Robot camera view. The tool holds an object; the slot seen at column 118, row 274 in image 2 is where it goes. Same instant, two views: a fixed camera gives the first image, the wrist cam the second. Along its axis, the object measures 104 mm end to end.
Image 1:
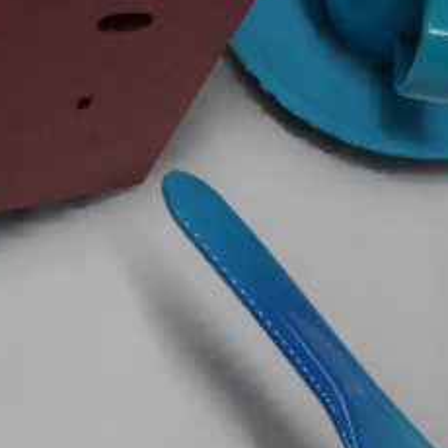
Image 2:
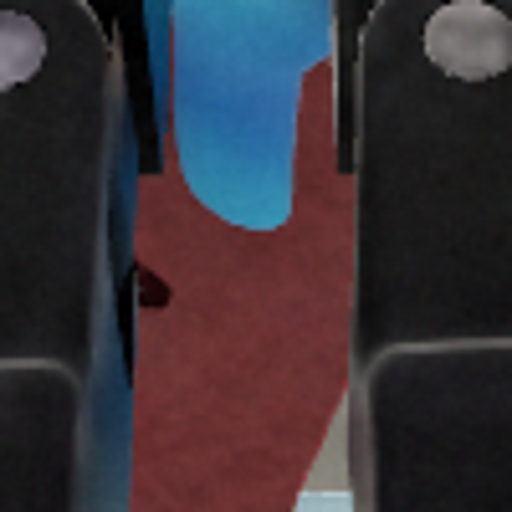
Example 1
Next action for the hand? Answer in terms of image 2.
Tilt the object's rear end 8° to the right and 11° toward the bottom of the picture, pivoting on its leading end. Move the object 9 mm to the left and 3 mm toward the bottom of the picture. Then guide it straight in.

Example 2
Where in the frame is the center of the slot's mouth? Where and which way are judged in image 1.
[125, 22]

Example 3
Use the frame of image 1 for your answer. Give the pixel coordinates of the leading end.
[169, 174]

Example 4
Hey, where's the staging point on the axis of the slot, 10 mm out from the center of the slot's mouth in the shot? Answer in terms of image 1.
[154, 61]

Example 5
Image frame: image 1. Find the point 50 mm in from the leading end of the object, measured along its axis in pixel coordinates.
[365, 411]

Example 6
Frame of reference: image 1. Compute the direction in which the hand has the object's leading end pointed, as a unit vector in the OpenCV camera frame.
[-0.63, -0.76, 0.14]

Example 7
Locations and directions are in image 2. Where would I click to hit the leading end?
[236, 214]

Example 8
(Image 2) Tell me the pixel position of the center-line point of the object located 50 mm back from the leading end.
[237, 17]

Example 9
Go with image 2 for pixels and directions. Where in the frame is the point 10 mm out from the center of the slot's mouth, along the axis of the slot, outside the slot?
[127, 264]

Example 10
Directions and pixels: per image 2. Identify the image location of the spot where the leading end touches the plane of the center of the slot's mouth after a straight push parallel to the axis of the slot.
[198, 249]

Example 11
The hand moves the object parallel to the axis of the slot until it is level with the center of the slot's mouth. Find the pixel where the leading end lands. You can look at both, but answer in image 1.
[81, 51]
